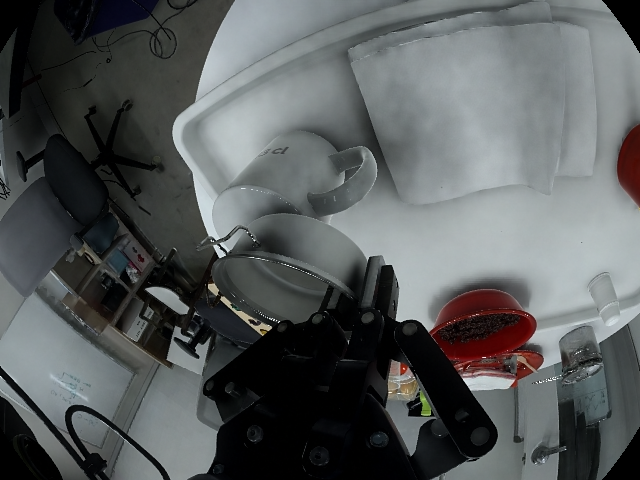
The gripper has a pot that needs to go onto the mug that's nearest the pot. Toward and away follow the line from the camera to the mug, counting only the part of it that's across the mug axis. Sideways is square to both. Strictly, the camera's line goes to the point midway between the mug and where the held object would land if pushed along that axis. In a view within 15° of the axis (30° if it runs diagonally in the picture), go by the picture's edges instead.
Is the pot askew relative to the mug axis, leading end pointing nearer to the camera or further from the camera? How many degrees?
Nearer, 5 degrees
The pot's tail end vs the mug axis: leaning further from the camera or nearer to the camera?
Further
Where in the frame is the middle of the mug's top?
[261, 237]
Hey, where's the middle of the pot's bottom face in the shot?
[305, 258]
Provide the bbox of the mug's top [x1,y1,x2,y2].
[211, 187, 318, 274]
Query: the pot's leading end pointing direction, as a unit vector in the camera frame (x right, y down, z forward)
[0.27, -0.74, 0.62]
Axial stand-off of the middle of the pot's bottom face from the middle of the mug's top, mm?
3.6 mm
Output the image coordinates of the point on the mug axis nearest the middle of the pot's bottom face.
[259, 240]
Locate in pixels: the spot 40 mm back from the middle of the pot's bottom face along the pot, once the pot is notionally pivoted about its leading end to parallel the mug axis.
[286, 308]
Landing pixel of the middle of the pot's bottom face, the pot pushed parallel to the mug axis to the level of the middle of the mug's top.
[306, 255]
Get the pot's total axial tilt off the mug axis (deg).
5 degrees
